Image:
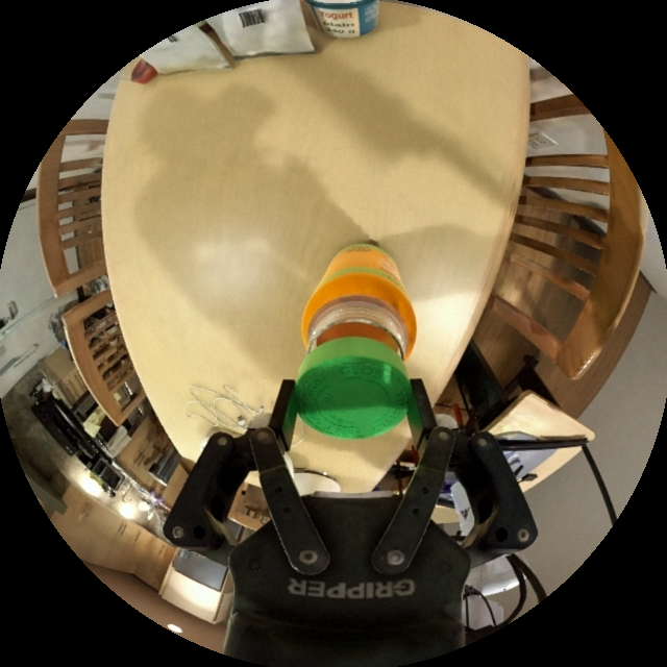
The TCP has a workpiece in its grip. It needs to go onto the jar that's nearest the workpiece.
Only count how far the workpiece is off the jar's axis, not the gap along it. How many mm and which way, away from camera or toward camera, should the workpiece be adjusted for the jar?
11.9 mm toward the camera.
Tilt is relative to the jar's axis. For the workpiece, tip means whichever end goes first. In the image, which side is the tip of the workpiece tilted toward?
Left
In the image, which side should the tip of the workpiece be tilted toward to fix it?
Right
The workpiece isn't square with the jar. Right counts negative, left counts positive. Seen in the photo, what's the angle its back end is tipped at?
-4°
